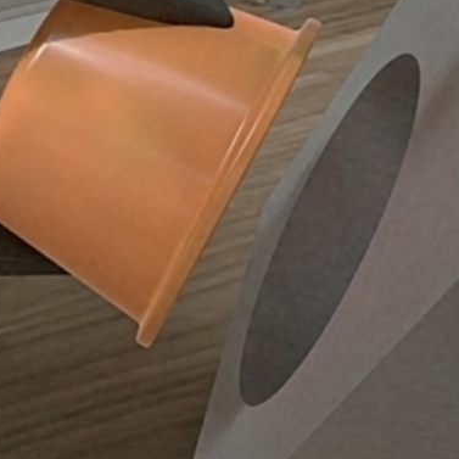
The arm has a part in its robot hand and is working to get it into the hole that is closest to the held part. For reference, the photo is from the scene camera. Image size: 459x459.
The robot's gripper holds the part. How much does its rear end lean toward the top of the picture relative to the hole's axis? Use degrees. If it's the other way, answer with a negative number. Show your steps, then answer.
Leading end at [234, 187]
30 mm back along its center line: [81, 106]
If it were straight, that would be at [75, 115]
The difference has a component of 10.9 px toward the top of the picture
At about 5.77 px/mm, that's 10.9 / 5.77 = 1.9 mm
Its rear end leans asin(1.9 / 30) = 4° that way, so its leading end points toward the bottom of the picture
So: 4
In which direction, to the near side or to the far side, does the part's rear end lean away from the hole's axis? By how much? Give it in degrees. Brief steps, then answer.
If it were straight, the part would be seen about 83° from end-on
It's seen about 89° from end-on
Its rear end leans 89 - 83 = 6° to the far side, so its leading end points to the near side
So: 6° to the far side
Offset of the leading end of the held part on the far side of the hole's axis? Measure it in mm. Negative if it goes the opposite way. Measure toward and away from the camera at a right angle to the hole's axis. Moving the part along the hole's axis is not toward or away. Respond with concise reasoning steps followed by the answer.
Leading end at [234, 187], hole at [322, 228]
Gap along the axis ≈ 16.4 mm
Pushed straight in, it lands at [322, 227]
Its miss has a component of 0.4 px to the far side
Scale that way ≈ 1.26 px/mm
Offset = 0.4 / 1.26 = 0.3 mm
So: 0.3
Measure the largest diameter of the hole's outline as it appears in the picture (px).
387
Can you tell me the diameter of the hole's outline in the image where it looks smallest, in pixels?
85
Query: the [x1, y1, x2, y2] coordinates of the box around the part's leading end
[148, 24, 323, 348]
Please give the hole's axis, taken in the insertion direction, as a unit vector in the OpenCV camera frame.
[0.91, 0.41, -0.02]
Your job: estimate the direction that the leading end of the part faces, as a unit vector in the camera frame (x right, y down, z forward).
[0.87, 0.47, -0.12]
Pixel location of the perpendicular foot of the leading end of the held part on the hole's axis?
[234, 188]
